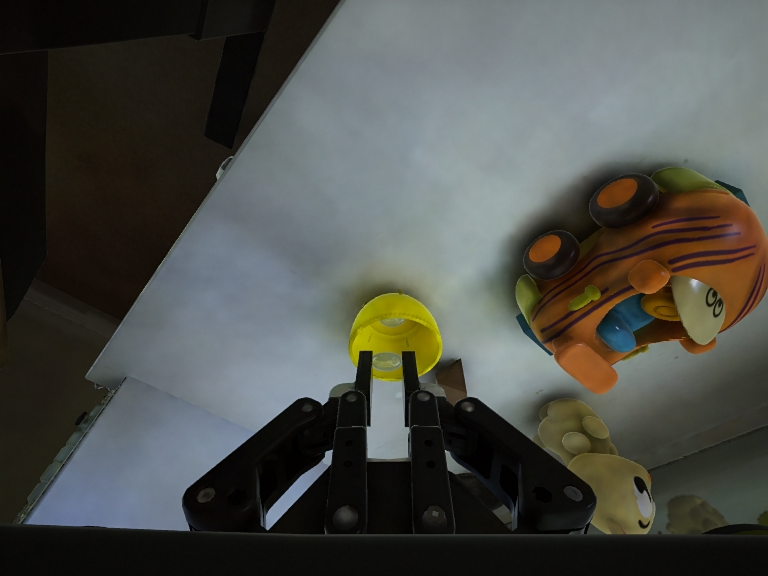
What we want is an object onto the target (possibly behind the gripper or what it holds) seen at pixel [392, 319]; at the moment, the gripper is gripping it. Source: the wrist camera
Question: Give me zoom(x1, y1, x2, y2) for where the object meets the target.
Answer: zoom(320, 290, 430, 400)
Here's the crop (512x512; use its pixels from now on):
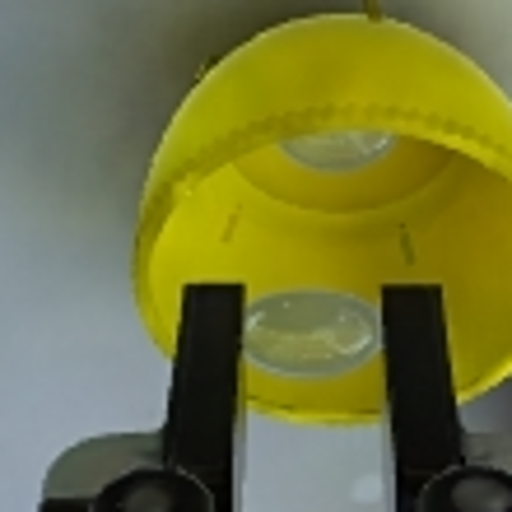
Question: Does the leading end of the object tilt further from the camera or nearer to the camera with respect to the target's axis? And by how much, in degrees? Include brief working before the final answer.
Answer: If it were straight, the object would be seen about 47° from end-on
It's seen about 71° from end-on
Its back end leans 71 - 47 = 24° further from the camera, so its leading end points nearer to the camera
Answer: 24° nearer
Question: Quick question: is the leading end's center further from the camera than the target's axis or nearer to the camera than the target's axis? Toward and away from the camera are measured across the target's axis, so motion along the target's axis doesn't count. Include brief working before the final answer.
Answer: Leading end at (307, 310), target at (337, 137)
Gap along the axis ≈ 39.5 mm
Pushed straight on, it lands at (302, 103)
Its miss has a component of 35.7 px nearer to the camera
Scale that way ≈ 5.39 px/mm
Offset = 35.7 / 5.39 = 6.6 mm
Answer: nearer
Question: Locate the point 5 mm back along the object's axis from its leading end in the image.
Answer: (308, 351)
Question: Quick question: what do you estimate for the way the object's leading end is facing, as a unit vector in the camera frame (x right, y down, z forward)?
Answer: [-0.01, -0.87, 0.49]
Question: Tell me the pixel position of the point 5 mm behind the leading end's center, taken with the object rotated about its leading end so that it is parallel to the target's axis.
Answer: (308, 341)
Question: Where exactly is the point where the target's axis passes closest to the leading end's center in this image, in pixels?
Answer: (348, 346)
